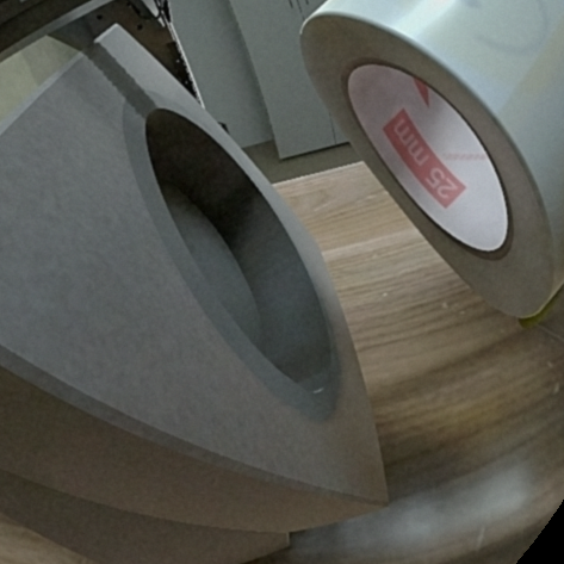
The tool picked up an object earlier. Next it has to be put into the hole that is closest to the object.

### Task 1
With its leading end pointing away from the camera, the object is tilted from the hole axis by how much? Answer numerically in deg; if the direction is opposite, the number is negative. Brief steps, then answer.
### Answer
Leading end at (417, 177)
30 mm back along its center line: (503, 81)
If it were straight, that would be at (521, 87)
The difference has a component of 9.5 px away from the camera
At about 2.25 px/mm, that's 9.5 / 2.25 = 4.2 mm
Its back end leans asin(4.2 / 30) = 8° that way, so its leading end points towards the camera
Answer: -8
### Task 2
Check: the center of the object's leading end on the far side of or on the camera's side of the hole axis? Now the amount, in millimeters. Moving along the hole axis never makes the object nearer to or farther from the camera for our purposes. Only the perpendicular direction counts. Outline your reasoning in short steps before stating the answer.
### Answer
Leading end at (417, 177), hole at (257, 237)
Gap along the axis ≈ 33.9 mm
Pushed straight in, it lands at (271, 275)
Its miss has a component of 6.6 px towards the camera
Scale that way ≈ 1.28 px/mm
Offset = 6.6 / 1.28 = 5.2 mm
Answer: 5.2 mm to the camera's side
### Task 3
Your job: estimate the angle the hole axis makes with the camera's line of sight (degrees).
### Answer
75
